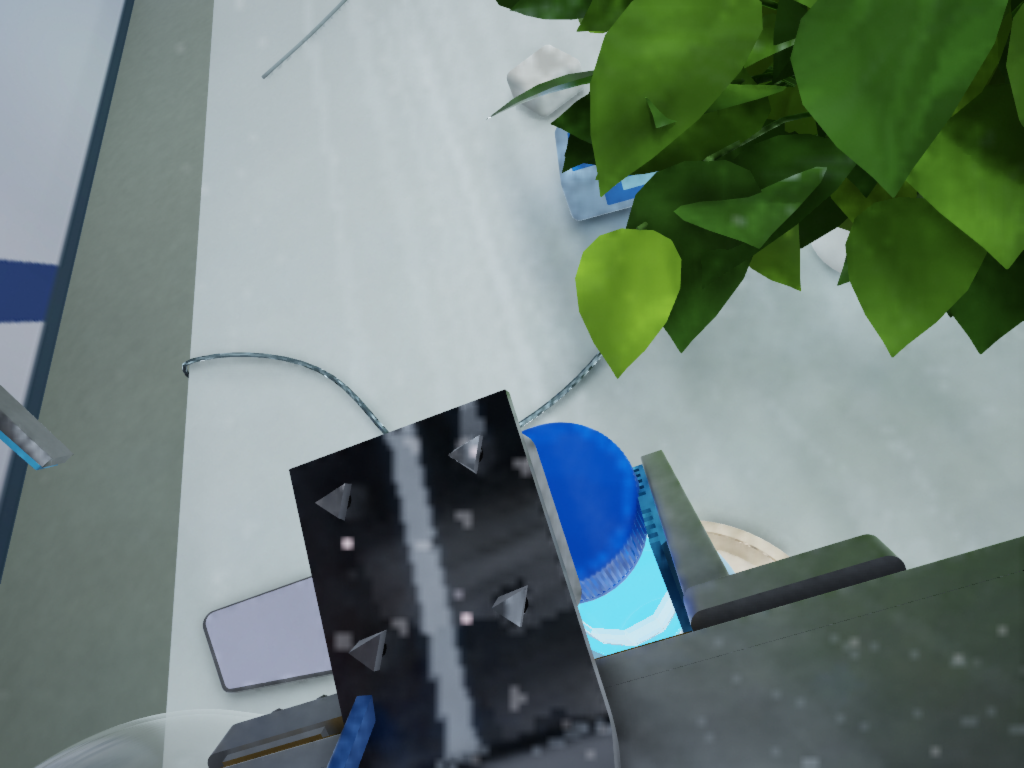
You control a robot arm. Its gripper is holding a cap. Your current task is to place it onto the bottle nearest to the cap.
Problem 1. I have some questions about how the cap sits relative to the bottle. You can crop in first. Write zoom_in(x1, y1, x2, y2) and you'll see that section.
zoom_in(430, 410, 760, 740)
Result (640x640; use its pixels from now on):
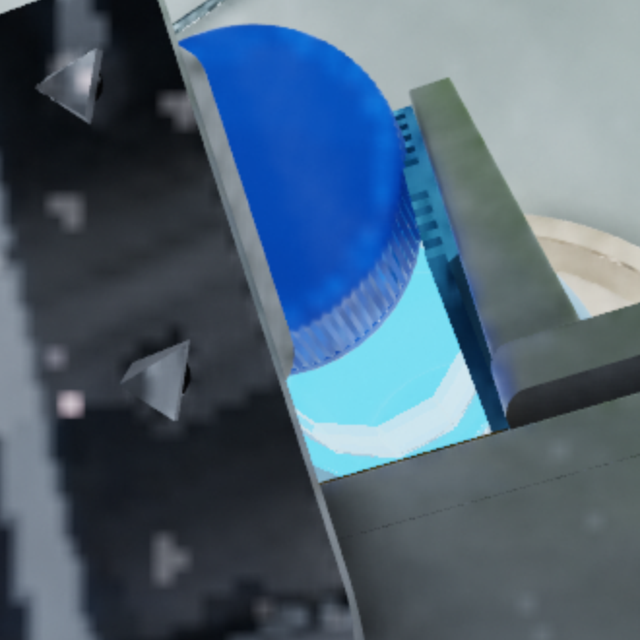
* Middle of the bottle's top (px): [349, 306]
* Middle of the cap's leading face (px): [270, 223]
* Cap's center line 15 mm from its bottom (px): [242, 184]
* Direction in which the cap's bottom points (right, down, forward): [0.30, 0.50, 0.81]
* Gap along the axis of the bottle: 21 mm
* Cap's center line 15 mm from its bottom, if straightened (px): [241, 184]
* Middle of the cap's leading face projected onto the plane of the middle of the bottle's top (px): [304, 268]
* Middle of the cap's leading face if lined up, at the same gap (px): [319, 264]

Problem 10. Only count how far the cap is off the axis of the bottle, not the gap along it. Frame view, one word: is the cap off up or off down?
up
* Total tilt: 1°
